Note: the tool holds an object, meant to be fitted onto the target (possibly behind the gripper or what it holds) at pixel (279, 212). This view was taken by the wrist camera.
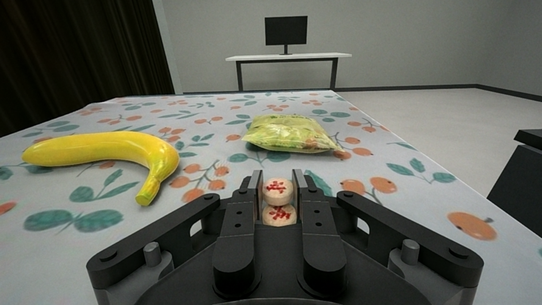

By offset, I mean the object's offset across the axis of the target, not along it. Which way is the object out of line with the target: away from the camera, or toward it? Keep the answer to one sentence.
It is out of line away from the camera.
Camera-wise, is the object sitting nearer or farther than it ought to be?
farther
